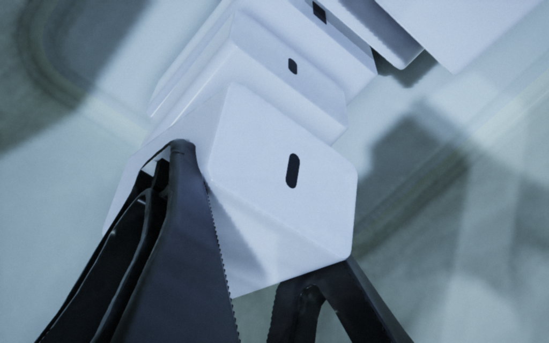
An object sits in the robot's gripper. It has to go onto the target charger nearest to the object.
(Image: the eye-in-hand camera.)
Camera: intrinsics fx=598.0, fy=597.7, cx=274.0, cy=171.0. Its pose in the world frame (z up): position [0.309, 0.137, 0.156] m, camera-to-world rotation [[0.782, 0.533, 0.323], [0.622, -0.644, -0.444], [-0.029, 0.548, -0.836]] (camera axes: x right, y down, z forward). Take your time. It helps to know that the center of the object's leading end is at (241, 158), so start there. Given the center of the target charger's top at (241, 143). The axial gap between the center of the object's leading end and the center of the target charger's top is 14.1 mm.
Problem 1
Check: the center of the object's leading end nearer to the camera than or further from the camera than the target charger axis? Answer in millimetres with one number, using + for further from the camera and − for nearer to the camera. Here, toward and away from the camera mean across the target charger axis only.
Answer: -4.5
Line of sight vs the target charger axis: 31°
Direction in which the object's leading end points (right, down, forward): [0.15, -0.81, 0.57]
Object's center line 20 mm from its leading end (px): (225, 229)
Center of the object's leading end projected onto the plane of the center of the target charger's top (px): (245, 129)
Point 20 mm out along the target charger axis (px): (235, 186)
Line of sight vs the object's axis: 54°

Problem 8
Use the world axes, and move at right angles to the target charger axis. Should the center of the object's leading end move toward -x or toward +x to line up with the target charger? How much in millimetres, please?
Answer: +x, 1.9 mm
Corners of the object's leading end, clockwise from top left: (131, 152), (234, 75), (358, 164), (246, 218)

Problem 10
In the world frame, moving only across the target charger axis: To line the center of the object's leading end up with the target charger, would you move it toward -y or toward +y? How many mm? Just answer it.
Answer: -y, 4.1 mm

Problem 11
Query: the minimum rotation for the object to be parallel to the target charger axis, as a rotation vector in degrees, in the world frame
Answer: [-21, -7, 0]

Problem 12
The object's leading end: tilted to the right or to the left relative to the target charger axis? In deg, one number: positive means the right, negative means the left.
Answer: +4

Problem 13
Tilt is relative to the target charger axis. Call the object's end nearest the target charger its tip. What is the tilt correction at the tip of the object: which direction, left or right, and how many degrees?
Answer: Left, 4°

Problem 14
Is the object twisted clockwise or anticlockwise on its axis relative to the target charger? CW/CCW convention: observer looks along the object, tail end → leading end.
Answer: Clockwise
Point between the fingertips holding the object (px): (246, 203)

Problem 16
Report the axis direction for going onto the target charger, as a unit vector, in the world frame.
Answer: [0.00, 0.00, -1.00]

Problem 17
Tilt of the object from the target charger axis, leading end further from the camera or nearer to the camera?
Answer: Nearer
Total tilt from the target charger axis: 22°
